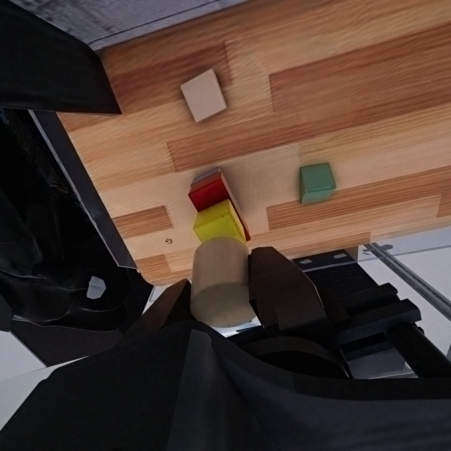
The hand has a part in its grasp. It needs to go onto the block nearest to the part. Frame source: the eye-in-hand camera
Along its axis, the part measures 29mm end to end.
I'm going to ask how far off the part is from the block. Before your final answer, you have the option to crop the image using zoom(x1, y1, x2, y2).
zoom(100, 140, 290, 330)
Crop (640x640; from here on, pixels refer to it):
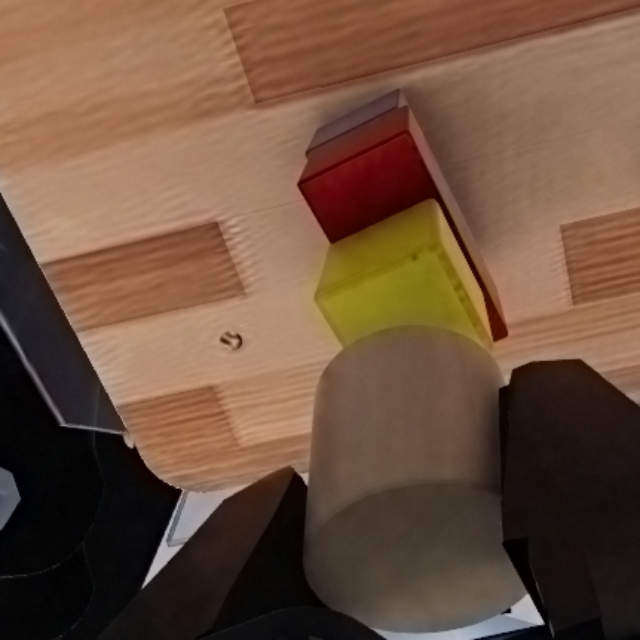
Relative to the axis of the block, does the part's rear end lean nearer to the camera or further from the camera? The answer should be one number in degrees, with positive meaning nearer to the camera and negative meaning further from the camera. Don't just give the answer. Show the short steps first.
If it were straight, the part would be seen about 35° from end-on
It's seen about 42° from end-on
Its rear end leans 42 - 35 = 7° further from the camera, so its leading end points nearer to the camera
So: -7
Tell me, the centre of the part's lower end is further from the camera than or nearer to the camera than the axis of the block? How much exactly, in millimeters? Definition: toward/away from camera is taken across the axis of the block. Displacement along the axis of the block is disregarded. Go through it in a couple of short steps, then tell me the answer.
Leading end at x=410, y=400, block at x=404, y=328
Gap along the axis ≈ 39.3 mm
Pushed straight on, it lands at x=411, y=286
Its miss has a component of 41.7 px nearer to the camera
Scale that way ≈ 4.32 px/mm
Offset = 41.7 / 4.32 = 9.7 mm
So: nearer, 9.7 mm
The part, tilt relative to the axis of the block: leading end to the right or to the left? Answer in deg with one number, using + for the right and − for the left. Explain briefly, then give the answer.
Leading end at x=410, y=400
20 mm back along its center line: x=421, y=505
If it were straight, that would be at x=410, y=493
The difference has a component of 11.5 px to the right
At about 7.86 px/mm, that's 11.5 / 7.86 = 1.5 mm
Its rear end leans asin(1.5 / 20) = 4° that way, so its leading end points to the left
So: -4
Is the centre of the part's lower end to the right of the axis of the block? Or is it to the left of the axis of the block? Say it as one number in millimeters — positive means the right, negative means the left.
1.3
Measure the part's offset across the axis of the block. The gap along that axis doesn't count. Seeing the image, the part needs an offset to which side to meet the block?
The left
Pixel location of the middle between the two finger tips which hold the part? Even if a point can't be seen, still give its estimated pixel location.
x=427, y=470
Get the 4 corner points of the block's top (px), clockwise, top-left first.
x=309, y=300, x=436, y=242, x=495, y=355, x=376, y=405
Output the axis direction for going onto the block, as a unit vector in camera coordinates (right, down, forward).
[-0.01, -0.44, 0.90]
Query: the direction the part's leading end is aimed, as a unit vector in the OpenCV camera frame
[-0.08, -0.54, 0.84]
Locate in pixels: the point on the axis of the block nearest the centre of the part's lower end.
x=401, y=451
